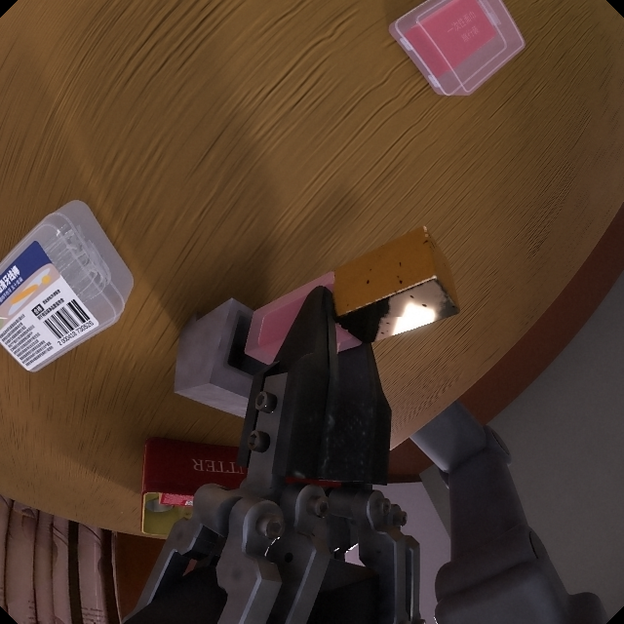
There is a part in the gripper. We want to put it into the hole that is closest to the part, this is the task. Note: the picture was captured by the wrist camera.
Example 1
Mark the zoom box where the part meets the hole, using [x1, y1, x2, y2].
[180, 190, 410, 420]
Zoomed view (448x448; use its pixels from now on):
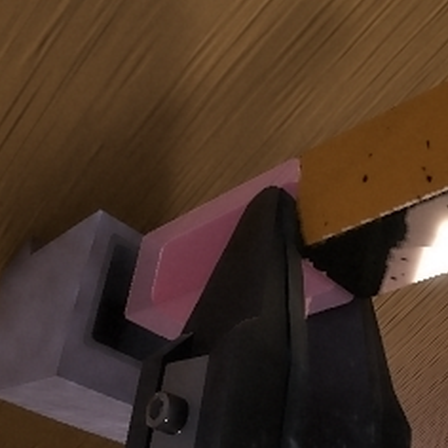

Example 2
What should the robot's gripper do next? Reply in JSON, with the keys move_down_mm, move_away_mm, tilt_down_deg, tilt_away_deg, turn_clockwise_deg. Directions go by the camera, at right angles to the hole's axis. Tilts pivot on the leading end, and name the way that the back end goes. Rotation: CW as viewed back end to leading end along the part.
{"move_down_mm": 1.6, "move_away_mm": 0.1, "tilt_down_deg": 0, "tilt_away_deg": -1, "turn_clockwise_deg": 0}

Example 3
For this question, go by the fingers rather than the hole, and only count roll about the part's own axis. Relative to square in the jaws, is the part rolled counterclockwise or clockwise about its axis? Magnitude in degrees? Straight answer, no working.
0°

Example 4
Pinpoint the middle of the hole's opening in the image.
[144, 309]

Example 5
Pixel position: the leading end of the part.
[165, 293]

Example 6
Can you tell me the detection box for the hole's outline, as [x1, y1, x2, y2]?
[90, 241, 190, 375]

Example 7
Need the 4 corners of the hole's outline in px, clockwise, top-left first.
[116, 241], [190, 283], [173, 375], [90, 338]

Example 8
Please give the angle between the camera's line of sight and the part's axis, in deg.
42°

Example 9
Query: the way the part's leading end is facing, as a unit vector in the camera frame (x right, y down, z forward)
[-0.73, 0.32, 0.61]

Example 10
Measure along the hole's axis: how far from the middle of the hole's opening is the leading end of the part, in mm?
9 mm

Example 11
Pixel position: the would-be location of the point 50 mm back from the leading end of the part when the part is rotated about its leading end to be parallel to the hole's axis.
[348, 222]

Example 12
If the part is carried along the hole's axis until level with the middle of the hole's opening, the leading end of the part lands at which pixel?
[141, 302]
